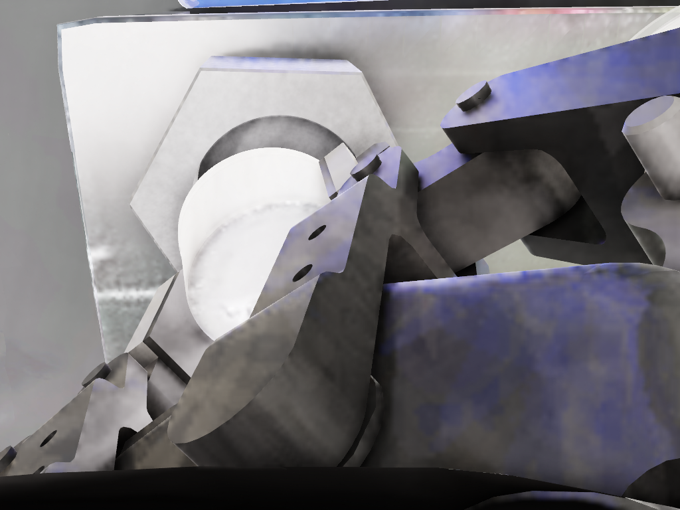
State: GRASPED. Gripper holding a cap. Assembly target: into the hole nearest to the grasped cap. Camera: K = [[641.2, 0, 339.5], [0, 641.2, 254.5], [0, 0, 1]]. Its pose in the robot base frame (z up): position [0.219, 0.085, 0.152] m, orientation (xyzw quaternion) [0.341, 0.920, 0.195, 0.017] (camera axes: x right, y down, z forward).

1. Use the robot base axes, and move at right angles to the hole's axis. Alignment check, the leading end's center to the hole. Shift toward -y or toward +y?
-y
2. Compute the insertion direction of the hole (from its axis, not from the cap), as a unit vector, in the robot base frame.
[0.00, 0.00, -1.00]
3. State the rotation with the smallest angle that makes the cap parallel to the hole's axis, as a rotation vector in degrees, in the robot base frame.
[13, -1, 0]
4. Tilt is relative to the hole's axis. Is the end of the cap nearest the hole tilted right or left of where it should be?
left
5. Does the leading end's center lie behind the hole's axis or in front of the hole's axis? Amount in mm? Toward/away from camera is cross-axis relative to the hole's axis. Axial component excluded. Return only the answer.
4.4 mm behind
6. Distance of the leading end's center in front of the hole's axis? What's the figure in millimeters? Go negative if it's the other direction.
-4.4
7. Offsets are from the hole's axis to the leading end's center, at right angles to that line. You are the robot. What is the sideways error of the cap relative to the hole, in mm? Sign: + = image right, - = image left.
-3.2 mm
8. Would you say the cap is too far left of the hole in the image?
Yes
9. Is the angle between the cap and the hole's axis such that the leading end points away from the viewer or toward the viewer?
toward
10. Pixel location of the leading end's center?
(268, 229)
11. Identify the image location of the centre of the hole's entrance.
(281, 204)
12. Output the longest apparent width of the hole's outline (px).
178
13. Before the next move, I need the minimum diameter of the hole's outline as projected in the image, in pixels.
170
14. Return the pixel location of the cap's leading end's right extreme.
(353, 222)
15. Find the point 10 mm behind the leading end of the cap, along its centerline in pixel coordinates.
(274, 252)
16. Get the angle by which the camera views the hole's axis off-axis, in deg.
17
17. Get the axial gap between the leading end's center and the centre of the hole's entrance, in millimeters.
5.0
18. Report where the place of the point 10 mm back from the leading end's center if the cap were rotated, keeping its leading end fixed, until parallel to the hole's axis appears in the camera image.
(268, 245)
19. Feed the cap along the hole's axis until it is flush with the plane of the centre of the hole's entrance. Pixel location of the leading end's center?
(268, 222)
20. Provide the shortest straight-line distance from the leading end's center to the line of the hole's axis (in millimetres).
5.4
